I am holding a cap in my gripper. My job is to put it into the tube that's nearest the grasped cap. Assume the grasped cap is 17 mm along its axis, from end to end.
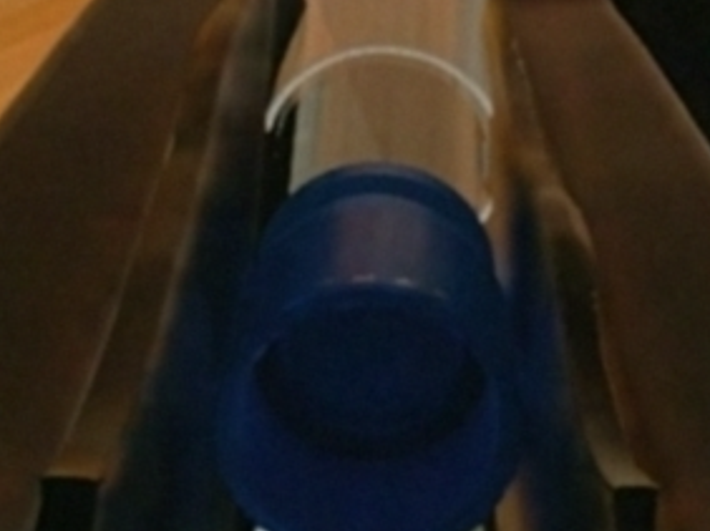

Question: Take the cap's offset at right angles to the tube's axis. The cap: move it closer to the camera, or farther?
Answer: Closer

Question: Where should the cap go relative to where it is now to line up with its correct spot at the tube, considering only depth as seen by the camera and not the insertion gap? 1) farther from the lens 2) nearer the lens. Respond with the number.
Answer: 2

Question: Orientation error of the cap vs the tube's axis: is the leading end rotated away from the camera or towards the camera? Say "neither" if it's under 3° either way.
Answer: Away

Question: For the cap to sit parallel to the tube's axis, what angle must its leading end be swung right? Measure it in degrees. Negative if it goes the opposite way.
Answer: 0

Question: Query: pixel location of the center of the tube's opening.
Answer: [382, 158]

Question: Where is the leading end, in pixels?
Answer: [376, 258]

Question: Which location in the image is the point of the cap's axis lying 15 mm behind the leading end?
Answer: [368, 409]

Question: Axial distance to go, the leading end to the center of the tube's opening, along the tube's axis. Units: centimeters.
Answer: 0.67 cm

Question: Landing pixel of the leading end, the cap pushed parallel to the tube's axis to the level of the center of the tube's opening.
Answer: [380, 188]

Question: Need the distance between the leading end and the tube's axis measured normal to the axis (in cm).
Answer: 0.16 cm
